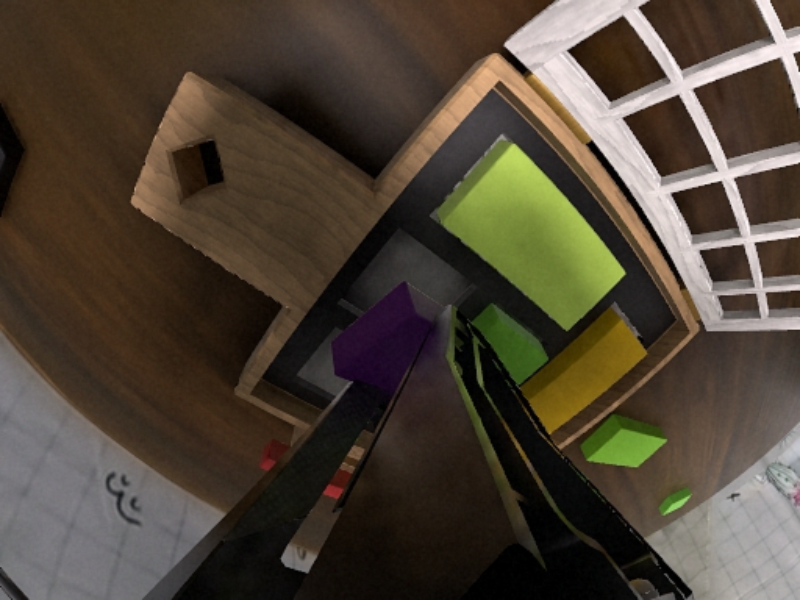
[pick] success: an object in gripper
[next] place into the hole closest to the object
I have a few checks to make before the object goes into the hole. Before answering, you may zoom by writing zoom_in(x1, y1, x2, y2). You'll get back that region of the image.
zoom_in(290, 240, 560, 510)
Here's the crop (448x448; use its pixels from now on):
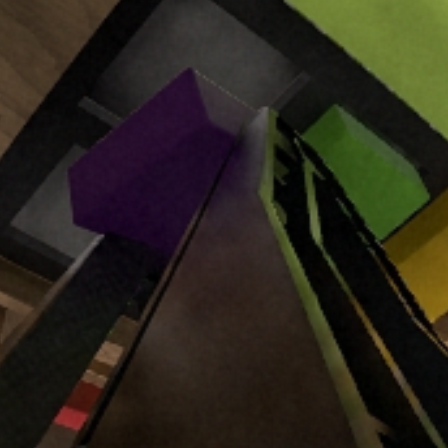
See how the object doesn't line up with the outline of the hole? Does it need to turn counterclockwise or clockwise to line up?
counterclockwise
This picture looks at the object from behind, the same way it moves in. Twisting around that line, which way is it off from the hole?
Clockwise.
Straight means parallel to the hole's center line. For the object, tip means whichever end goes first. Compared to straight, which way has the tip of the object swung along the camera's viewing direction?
Toward the camera
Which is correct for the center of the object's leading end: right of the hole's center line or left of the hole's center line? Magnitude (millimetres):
left, 2.8 mm
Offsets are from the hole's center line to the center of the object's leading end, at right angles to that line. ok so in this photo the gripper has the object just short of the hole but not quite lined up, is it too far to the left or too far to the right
too far to the left
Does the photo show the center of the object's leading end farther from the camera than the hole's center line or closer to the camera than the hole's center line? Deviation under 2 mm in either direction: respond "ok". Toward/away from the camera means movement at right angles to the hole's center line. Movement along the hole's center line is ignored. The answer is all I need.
farther
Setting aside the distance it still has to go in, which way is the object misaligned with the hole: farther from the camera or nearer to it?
Farther
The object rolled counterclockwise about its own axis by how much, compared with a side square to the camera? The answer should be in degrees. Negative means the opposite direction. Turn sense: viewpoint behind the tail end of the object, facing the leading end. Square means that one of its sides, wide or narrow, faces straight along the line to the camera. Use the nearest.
+33
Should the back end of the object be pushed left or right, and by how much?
Left, 9°
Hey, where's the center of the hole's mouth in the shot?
(194, 91)
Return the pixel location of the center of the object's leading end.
(183, 151)
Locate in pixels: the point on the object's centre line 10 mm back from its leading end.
(197, 201)
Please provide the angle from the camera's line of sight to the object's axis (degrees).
52°
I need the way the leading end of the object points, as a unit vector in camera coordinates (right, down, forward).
[-0.21, -0.71, 0.68]
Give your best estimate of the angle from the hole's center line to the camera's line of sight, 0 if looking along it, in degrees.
30°
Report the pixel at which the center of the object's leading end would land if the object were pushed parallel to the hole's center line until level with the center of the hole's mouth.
(180, 112)
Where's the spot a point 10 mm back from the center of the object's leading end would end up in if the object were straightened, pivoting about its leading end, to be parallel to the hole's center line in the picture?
(185, 190)
